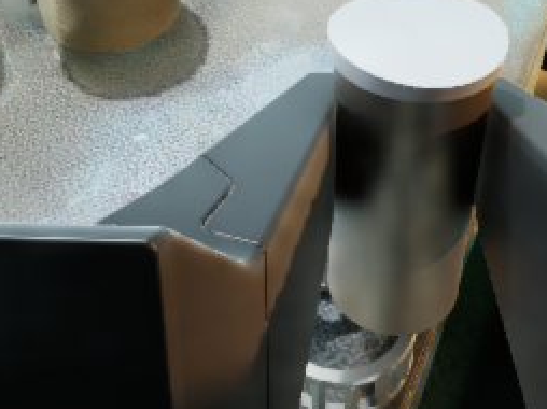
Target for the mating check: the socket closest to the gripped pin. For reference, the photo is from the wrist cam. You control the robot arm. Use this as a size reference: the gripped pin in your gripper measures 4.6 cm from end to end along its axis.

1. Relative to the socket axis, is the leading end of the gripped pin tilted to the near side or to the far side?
Near side
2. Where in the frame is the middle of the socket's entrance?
(339, 305)
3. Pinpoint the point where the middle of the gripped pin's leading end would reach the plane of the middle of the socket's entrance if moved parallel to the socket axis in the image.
(391, 293)
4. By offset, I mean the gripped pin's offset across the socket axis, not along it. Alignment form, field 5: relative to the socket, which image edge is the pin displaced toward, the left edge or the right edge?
Right edge
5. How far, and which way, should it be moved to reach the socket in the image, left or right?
7.7 mm left
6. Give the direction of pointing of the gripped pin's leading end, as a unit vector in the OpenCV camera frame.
[-0.02, 0.83, 0.56]
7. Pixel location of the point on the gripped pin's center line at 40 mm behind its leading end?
(413, 69)
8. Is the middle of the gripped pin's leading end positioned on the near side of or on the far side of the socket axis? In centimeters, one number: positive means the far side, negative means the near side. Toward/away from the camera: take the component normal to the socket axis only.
0.30
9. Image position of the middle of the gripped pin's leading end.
(392, 282)
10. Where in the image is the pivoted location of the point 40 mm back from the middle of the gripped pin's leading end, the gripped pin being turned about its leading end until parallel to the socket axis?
(416, 104)
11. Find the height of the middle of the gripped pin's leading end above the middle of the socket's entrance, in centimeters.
0.33 cm
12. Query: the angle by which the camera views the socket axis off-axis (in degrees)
28°
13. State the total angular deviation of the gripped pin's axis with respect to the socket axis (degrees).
9°
